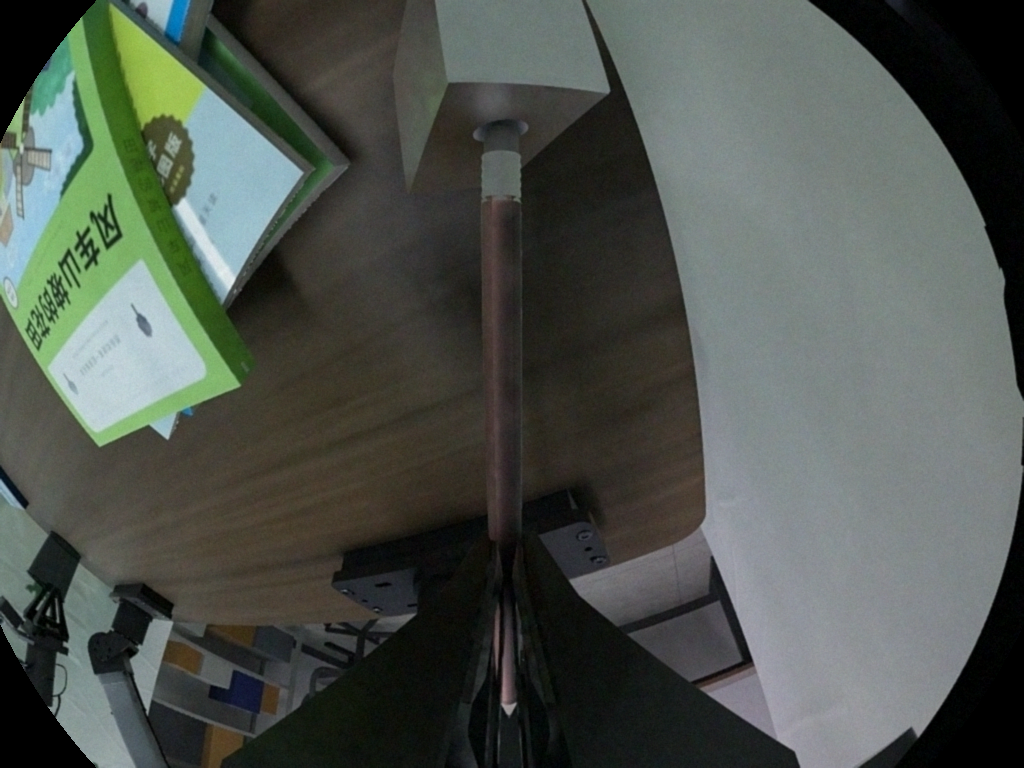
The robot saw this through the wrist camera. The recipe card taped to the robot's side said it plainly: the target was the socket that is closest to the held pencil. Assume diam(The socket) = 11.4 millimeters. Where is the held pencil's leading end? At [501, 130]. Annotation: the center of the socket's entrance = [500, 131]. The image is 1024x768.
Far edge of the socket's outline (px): [502, 141]
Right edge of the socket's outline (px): [528, 127]
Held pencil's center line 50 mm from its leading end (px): [502, 374]
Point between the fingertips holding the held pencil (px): [505, 552]
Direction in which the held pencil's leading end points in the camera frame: [-0.01, -0.97, -0.24]
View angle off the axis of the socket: 65.6 deg

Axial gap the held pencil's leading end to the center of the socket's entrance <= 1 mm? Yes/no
Yes
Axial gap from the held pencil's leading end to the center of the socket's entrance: 0.001 m
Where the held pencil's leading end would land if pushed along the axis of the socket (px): [500, 127]
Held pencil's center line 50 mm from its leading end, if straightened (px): [542, 372]
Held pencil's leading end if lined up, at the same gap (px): [501, 134]

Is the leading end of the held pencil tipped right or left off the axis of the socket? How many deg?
Right, 9.1 deg

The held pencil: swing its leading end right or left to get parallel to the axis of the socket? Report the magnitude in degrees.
Left, 9.1 deg

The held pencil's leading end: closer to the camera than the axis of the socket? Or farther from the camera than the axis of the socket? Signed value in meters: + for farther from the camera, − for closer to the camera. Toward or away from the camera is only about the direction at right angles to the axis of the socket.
-0.002

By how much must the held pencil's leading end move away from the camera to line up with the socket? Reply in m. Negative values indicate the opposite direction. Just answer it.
0.002

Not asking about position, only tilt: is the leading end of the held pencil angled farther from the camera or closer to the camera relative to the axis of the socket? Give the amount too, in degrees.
Closer, 1.1 deg
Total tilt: 9.2 deg
